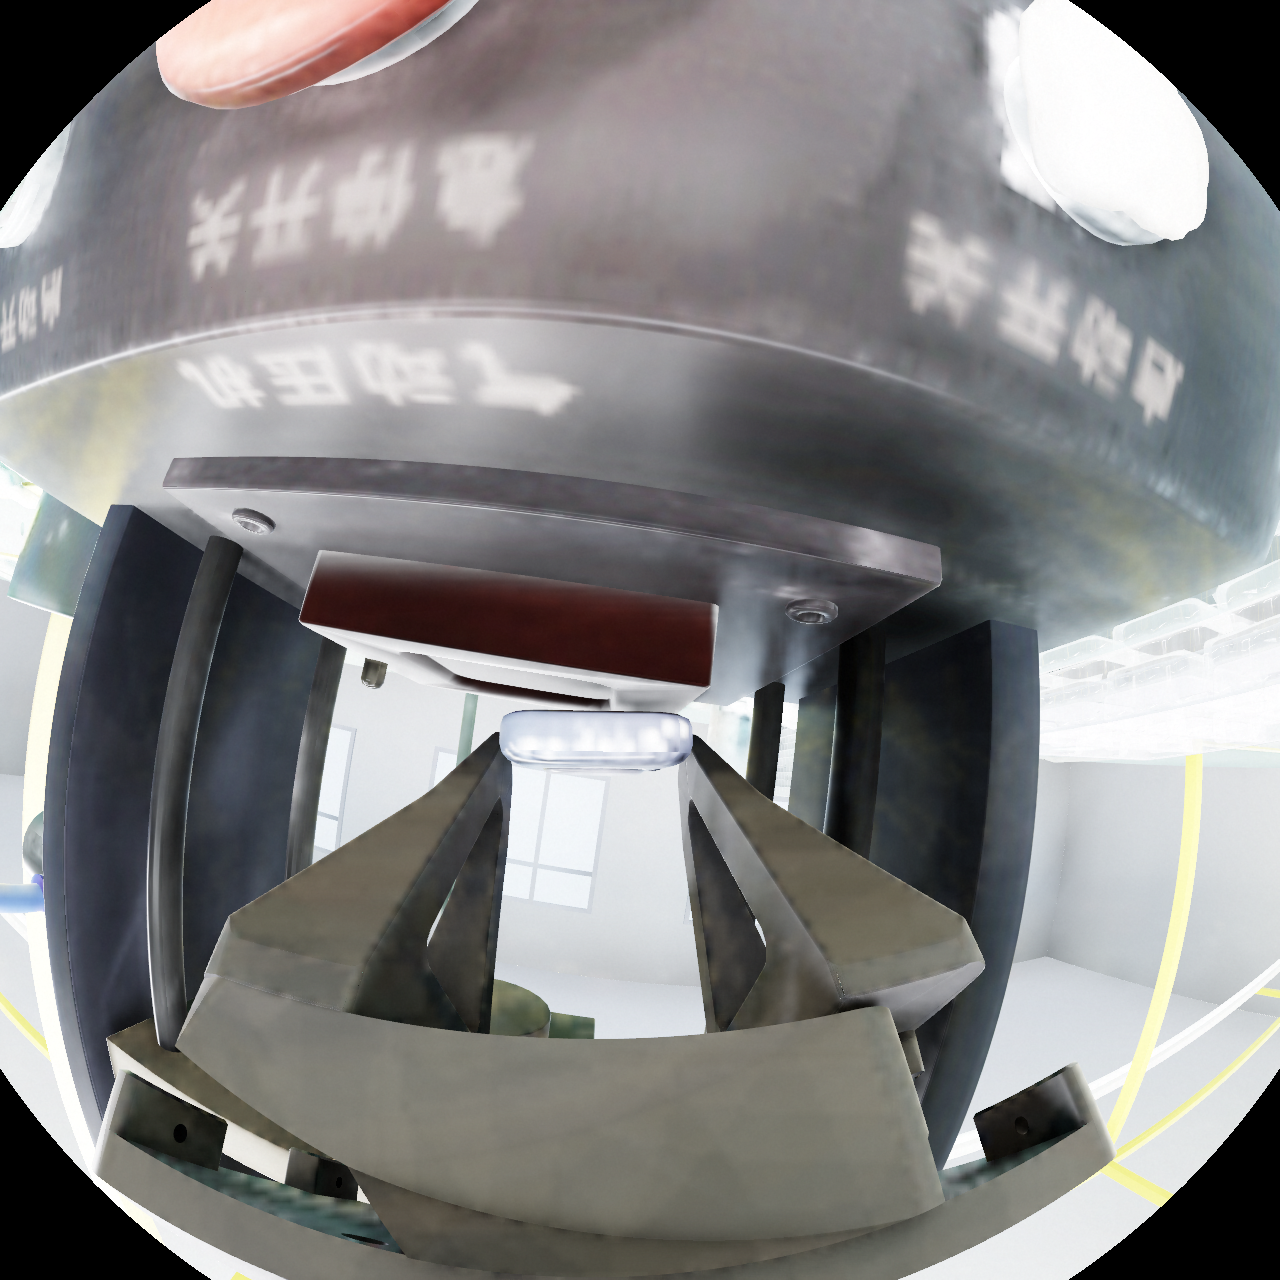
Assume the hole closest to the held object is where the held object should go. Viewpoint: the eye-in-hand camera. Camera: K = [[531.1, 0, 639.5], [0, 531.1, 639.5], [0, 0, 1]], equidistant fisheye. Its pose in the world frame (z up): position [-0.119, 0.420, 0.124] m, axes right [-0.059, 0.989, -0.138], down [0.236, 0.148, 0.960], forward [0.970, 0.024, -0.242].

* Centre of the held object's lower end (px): (594, 723)
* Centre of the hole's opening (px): (517, 686)
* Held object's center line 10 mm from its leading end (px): (594, 767)
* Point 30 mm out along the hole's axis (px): (497, 809)
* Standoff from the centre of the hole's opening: 6 mm
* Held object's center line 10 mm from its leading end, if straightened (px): (587, 767)
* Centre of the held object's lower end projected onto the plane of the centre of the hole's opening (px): (598, 696)

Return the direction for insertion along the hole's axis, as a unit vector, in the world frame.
[0.00, 0.00, -1.00]

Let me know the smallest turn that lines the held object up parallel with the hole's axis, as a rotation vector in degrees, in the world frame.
[8, 2, 0]

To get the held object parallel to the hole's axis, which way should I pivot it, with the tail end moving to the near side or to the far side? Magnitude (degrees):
Far side, 3°

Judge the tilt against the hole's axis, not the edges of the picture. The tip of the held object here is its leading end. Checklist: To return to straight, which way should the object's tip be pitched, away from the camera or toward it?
The tip should be pitched 3° toward the camera.

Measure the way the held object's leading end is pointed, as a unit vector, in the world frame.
[0.04, -0.14, -0.99]

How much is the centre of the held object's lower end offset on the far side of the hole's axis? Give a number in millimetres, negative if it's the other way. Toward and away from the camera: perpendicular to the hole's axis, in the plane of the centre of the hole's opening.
-8

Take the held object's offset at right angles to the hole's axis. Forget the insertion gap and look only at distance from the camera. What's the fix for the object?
Move it away from the camera.

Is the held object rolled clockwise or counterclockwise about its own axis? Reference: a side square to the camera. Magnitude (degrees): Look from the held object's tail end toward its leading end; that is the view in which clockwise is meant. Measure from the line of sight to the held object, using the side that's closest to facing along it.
Clockwise, 2°

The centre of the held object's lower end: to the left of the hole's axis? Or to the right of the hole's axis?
Right

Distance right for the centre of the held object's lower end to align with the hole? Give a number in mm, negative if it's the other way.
-19

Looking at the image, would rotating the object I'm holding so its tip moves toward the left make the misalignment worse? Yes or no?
Yes

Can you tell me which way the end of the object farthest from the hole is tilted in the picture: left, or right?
Right

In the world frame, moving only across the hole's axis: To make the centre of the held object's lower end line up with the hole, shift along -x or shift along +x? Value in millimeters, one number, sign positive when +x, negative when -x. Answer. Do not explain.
6
